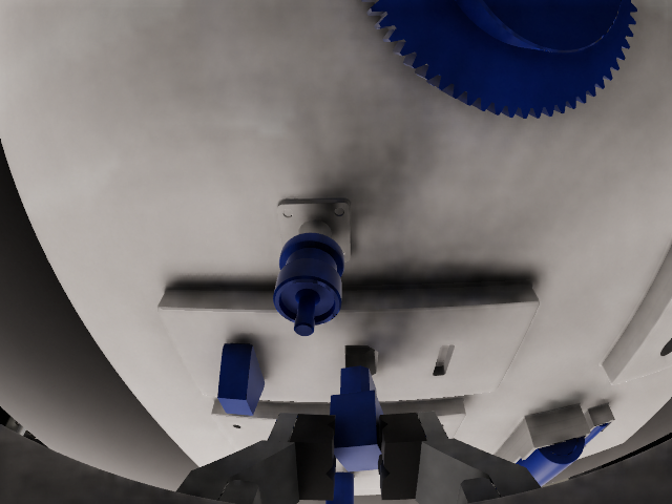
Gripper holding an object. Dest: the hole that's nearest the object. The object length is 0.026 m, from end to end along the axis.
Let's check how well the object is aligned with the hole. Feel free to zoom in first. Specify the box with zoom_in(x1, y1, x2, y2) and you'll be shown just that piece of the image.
zoom_in(300, 310, 460, 470)
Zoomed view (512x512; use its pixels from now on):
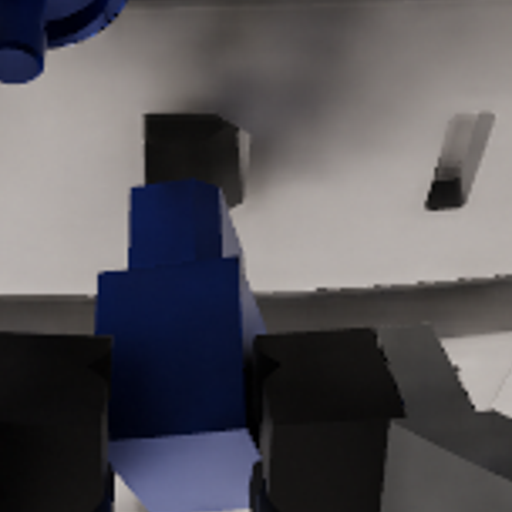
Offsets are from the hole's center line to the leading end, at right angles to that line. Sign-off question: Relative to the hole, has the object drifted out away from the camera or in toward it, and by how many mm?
Out away from the camera, 1.5 mm
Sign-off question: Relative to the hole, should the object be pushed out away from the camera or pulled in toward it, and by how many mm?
In toward the camera, 1.5 mm
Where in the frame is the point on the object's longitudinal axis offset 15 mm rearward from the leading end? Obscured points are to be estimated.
[193, 364]
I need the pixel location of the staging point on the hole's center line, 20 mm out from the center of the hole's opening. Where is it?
[197, 347]
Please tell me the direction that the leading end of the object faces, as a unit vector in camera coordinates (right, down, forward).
[0.03, -0.59, 0.81]
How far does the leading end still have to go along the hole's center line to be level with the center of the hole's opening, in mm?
5.8 mm
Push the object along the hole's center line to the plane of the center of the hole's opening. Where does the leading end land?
[189, 180]
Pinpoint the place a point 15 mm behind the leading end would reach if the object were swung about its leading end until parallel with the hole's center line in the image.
[195, 362]
